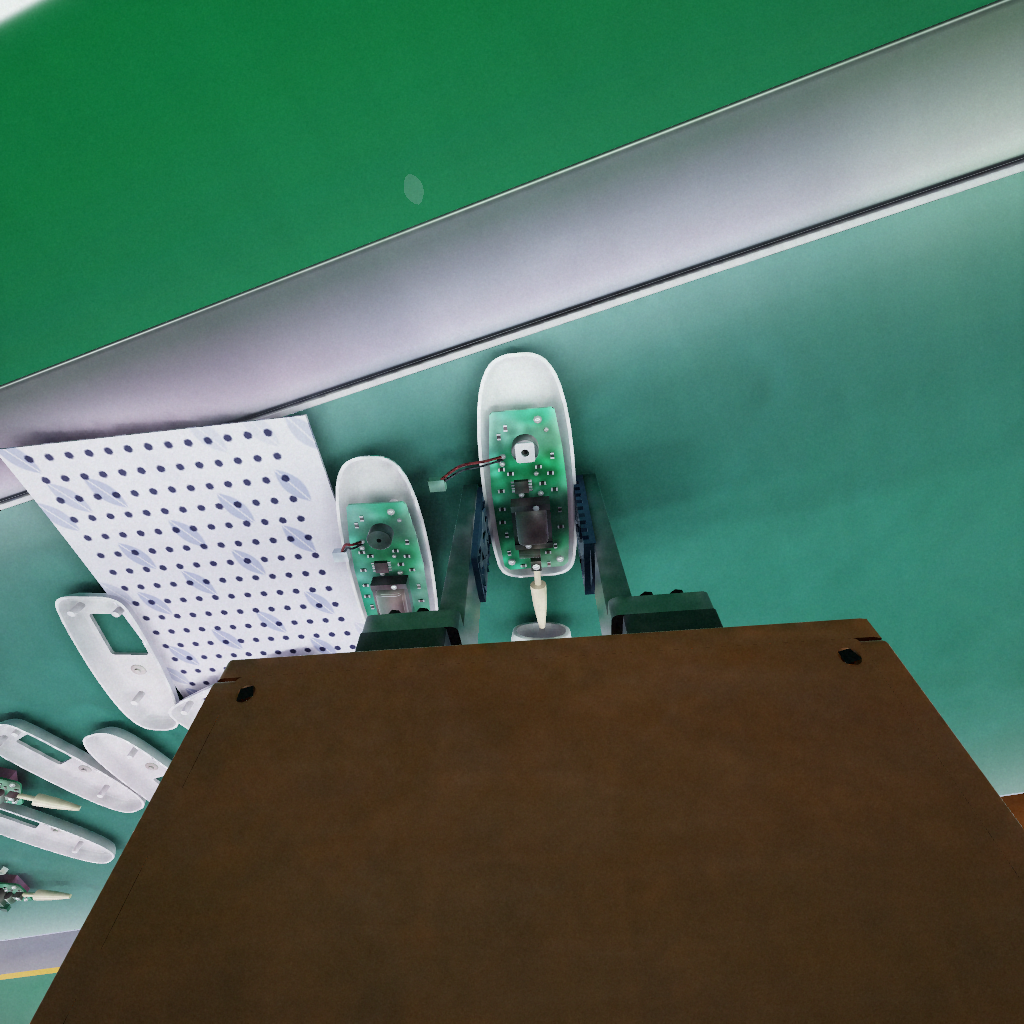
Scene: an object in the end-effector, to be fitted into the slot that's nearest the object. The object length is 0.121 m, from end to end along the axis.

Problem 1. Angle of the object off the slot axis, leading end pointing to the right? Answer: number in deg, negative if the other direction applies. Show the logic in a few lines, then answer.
Leading end at (542, 626)
50 mm back along its center line: (533, 535)
If it were straight, that would be at (543, 534)
The difference has a component of 9.9 px to the left
At about 2.51 px/mm, that's 9.9 / 2.51 = 3.9 mm
Its back end leans asin(3.9 / 50) = 4° that way, so its leading end points to the right
Answer: 4

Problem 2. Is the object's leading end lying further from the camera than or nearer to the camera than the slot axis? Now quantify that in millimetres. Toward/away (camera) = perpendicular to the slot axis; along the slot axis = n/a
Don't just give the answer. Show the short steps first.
Leading end at (542, 626), slot at (541, 630)
Gap along the axis ≈ 0.7 mm
Pushed straight in, it lands at (542, 627)
Its miss has a component of 2.6 px further from the camera
Scale that way ≈ 1.59 px/mm
Offset = 2.6 / 1.59 = 1.6 mm
Answer: Further, 1.6 mm

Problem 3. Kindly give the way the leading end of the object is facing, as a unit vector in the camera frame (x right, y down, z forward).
[0.10, 0.85, 0.52]
